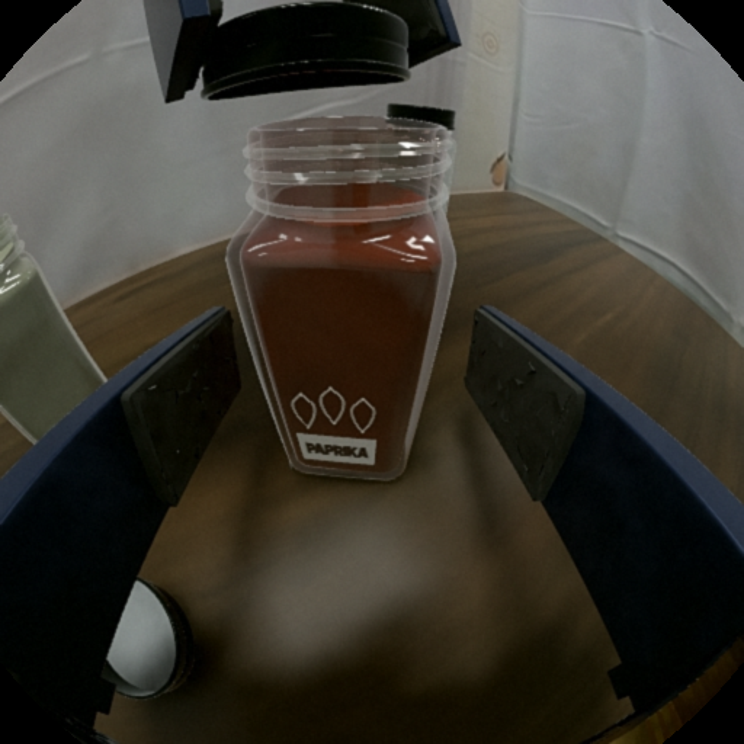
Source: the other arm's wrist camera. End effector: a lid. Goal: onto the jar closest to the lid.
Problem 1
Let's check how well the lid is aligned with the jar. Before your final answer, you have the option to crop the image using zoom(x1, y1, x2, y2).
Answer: zoom(90, 0, 520, 430)
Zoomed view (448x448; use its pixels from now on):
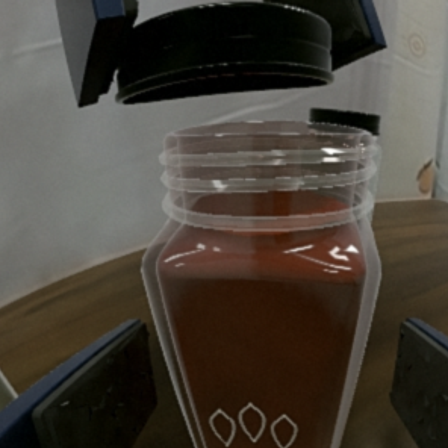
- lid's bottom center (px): x=224, y=87
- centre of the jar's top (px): x=268, y=125
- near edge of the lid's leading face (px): x=216, y=75
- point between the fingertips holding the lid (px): x=235, y=52
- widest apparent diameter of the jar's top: 211 px
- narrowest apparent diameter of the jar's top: 17 px
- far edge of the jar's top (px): x=263, y=120
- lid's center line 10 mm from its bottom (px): x=222, y=42
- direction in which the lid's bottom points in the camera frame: [0.00, 0.69, 0.72]
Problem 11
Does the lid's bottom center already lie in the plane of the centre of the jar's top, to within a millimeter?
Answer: no
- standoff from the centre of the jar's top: 8.0 mm
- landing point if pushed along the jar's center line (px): x=225, y=123
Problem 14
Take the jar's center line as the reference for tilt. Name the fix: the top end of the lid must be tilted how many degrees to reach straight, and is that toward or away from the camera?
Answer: 2 degrees toward the camera
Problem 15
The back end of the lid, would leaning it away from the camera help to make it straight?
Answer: No
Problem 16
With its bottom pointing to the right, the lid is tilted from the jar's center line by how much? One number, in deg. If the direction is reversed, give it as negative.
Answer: 2
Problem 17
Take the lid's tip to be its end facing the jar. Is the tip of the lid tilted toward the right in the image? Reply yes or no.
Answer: yes
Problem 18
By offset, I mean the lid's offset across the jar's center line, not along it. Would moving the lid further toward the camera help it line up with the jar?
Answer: Yes
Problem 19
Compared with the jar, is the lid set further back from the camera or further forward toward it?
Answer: Further back
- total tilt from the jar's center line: 3°
